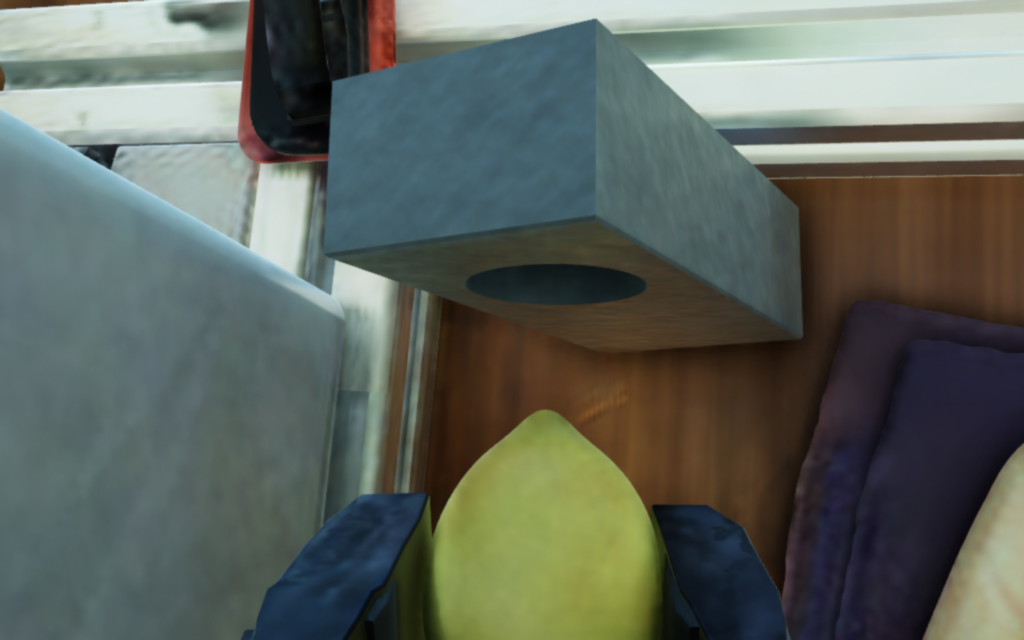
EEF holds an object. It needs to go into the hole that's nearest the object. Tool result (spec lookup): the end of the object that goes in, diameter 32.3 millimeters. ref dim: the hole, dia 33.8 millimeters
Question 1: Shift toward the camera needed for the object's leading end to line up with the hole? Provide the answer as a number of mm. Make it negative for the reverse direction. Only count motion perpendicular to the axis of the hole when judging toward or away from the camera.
-0.3
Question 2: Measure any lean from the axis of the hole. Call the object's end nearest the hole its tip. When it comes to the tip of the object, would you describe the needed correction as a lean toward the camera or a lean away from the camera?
Toward
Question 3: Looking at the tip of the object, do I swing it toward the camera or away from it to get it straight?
Toward
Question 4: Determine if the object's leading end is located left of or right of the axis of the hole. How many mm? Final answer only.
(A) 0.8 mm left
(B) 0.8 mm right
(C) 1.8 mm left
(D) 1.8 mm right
C
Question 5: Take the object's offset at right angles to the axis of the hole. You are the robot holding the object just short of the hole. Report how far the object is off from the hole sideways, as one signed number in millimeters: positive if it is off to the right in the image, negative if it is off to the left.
-1.8 mm
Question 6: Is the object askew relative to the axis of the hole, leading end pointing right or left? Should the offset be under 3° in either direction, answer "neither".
neither
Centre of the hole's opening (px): (556, 286)
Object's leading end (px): (545, 410)
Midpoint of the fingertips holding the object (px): (543, 554)
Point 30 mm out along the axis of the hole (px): (555, 449)
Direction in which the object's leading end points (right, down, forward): [0.02, -0.92, 0.39]
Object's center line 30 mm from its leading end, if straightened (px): (544, 581)
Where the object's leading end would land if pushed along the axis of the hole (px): (547, 285)
